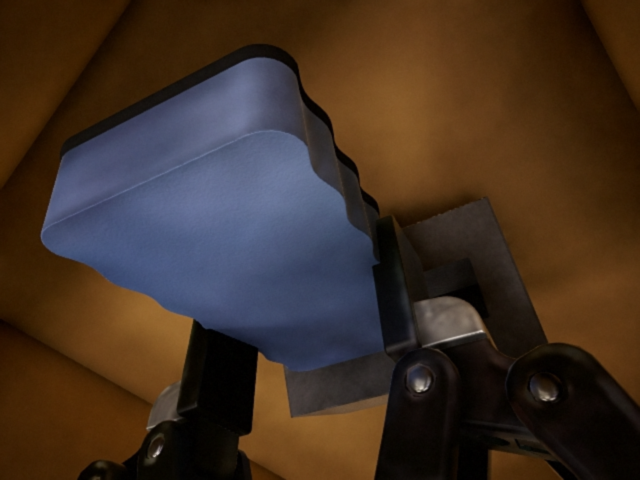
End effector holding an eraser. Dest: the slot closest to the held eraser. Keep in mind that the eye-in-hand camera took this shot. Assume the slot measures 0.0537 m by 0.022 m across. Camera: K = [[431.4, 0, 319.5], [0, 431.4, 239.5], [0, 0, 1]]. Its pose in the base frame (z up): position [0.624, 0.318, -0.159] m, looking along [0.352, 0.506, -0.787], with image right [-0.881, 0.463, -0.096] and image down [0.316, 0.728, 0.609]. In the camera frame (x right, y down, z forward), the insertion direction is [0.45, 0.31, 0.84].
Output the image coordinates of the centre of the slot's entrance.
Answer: (405, 308)
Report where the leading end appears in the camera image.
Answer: (358, 328)
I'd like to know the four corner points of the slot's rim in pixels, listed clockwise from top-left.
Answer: (333, 302), (469, 256), (491, 316), (345, 357)
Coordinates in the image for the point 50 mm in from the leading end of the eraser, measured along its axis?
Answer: (296, 272)
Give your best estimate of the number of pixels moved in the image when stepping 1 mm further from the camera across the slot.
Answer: 2.7
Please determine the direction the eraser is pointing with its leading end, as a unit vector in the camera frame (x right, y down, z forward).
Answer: [0.40, 0.46, 0.79]
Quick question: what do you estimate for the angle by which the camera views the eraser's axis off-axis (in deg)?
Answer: 26.3 degrees
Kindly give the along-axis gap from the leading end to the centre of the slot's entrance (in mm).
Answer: 5 mm
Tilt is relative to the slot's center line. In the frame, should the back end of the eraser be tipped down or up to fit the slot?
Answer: down
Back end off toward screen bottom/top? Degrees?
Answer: Toward screen top, 9.4°
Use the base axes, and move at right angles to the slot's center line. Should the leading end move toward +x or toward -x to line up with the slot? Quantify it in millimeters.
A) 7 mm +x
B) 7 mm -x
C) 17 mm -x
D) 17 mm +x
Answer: C
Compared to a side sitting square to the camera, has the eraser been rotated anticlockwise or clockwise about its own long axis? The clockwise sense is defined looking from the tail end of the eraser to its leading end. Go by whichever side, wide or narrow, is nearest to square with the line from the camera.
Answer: clockwise
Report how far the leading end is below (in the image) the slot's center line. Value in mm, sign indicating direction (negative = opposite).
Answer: 14
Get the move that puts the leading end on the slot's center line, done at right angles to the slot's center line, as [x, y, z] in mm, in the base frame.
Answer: [-17.5, -1.9, -3.1]
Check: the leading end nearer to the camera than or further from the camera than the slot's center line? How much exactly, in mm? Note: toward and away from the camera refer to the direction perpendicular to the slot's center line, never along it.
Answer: further, 11 mm
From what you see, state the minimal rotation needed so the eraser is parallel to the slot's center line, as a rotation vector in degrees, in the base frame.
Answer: [-9, 2, 3]
